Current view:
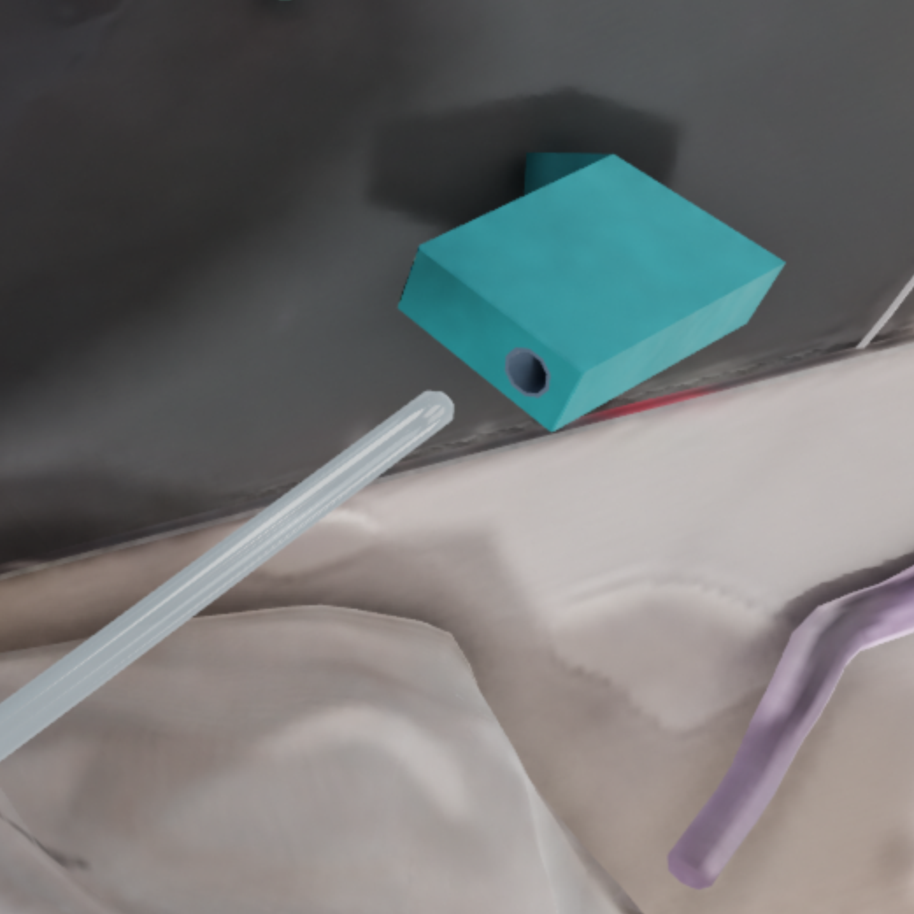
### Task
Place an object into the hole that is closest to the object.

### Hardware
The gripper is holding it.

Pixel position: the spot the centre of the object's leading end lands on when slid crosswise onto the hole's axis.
(457, 409)
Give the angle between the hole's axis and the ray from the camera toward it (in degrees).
47°
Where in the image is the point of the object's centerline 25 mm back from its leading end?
(347, 474)
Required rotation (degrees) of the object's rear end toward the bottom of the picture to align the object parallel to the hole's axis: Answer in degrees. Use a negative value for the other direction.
-7
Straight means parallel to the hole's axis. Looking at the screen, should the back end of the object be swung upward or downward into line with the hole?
upward
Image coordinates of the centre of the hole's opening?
(527, 372)
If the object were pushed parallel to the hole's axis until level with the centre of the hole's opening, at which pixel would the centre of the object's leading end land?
(513, 364)
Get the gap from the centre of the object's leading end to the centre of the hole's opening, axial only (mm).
16.9 mm
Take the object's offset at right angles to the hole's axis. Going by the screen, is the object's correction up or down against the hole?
The correction is down on the screen.
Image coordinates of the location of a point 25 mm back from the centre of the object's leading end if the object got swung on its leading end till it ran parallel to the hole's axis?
(336, 458)
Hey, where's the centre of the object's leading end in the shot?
(444, 401)
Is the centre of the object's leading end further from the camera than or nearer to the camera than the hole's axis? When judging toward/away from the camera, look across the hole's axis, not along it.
Further
